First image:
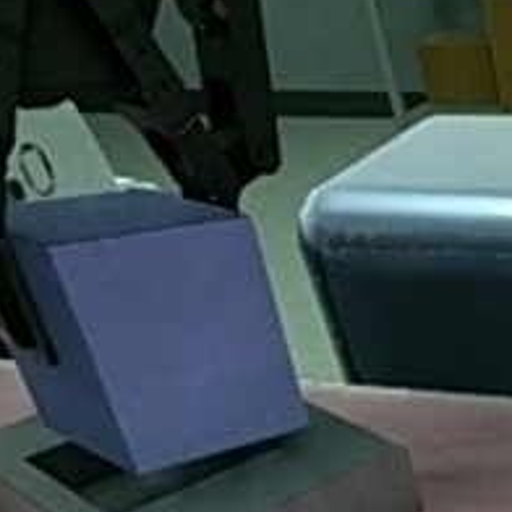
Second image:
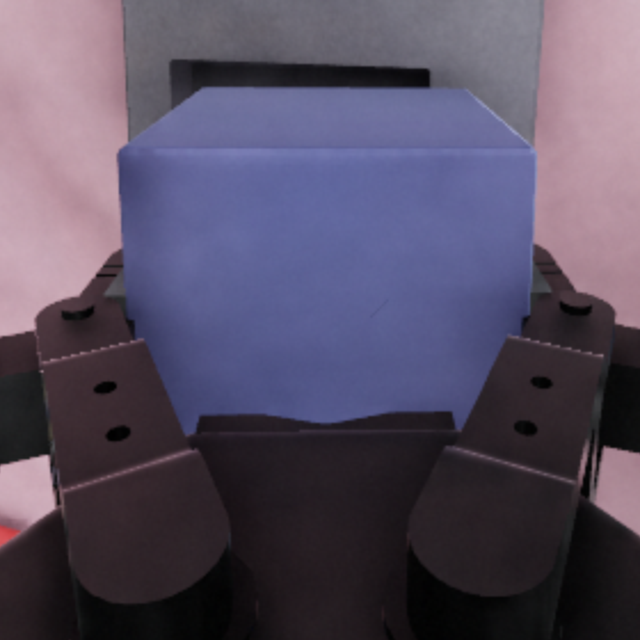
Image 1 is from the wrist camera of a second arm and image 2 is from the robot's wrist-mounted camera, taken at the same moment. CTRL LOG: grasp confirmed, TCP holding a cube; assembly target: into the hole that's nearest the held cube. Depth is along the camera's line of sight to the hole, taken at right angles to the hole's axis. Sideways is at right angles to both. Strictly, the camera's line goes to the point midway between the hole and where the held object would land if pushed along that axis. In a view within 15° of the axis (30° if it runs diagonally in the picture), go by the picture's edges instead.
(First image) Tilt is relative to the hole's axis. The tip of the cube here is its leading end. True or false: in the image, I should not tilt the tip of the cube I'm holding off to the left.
True
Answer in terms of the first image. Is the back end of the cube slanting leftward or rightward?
It slants rightward.
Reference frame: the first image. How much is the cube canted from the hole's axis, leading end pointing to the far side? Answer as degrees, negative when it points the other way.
-4
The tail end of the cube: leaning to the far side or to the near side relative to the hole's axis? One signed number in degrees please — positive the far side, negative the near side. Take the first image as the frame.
+4
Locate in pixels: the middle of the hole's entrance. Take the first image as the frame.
(154, 451)
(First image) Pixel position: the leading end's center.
(178, 427)
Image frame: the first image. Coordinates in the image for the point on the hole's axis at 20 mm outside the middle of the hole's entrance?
(127, 397)
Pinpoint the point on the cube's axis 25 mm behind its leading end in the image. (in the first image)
(152, 354)
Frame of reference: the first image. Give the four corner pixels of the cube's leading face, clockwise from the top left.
(43, 427), (213, 385), (312, 427), (137, 477)
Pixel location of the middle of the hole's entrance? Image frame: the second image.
(297, 198)
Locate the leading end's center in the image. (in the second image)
(334, 223)
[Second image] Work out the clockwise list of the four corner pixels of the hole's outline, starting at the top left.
(169, 59), (430, 68), (419, 330), (177, 314)
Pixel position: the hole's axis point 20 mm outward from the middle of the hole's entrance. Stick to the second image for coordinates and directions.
(282, 224)
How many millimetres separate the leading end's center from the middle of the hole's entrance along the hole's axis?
6 mm
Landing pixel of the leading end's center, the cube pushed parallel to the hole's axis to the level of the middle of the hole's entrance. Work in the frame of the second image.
(337, 215)
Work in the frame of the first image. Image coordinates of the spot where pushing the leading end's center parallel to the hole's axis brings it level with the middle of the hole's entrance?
(186, 443)
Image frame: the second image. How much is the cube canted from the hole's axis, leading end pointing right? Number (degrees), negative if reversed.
-5
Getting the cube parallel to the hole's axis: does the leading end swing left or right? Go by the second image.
Right
